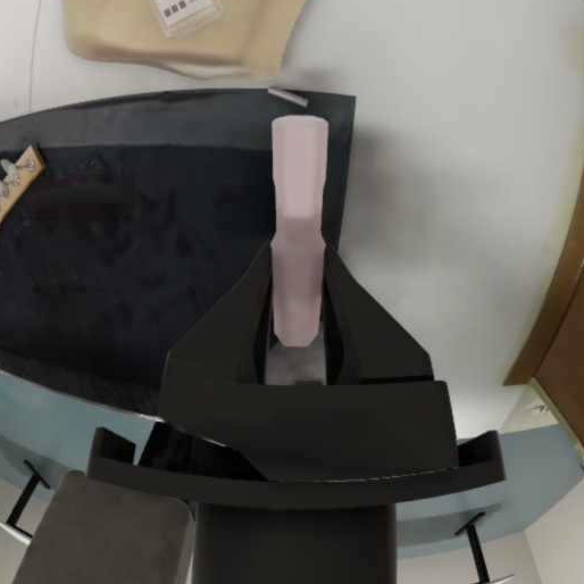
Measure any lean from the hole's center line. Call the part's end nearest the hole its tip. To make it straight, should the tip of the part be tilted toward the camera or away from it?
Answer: The tip should be tilted 13° toward the camera.

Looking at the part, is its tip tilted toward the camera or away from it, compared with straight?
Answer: away

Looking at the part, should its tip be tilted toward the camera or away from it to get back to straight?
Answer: toward

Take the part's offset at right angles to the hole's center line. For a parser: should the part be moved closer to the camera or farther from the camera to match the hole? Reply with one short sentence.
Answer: It should be moved closer to the camera.

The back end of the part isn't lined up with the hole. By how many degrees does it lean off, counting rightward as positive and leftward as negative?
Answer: +3°

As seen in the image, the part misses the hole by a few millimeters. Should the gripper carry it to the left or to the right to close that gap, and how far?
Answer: To the right, 6.1 mm

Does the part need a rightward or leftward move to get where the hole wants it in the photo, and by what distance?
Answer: Rightward, 6.1 mm
